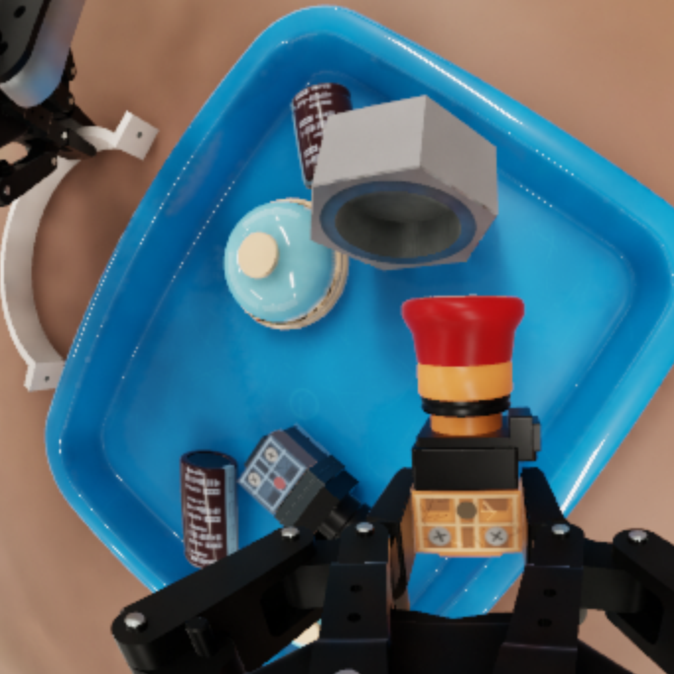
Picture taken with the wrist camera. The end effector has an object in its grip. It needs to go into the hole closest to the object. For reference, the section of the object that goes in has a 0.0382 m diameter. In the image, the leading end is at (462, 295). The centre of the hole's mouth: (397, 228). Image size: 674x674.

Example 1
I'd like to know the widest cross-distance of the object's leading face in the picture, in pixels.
117 px
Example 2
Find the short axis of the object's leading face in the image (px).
3 px
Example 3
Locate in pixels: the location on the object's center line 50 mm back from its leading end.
(467, 452)
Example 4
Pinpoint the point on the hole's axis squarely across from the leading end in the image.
(392, 296)
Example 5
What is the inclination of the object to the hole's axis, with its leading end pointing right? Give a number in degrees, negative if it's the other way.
-3
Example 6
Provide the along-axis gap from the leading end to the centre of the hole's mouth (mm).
25.0 mm
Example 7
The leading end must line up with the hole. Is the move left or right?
Left
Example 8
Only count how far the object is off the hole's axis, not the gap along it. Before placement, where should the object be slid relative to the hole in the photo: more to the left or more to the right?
It should be slid more to the left.
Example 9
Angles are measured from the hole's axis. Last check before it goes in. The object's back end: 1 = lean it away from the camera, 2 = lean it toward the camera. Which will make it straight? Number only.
2
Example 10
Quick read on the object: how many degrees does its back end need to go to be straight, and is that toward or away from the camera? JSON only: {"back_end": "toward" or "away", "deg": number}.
{"back_end": "toward", "deg": 22}
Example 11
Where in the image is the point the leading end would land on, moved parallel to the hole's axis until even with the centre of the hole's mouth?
(463, 226)
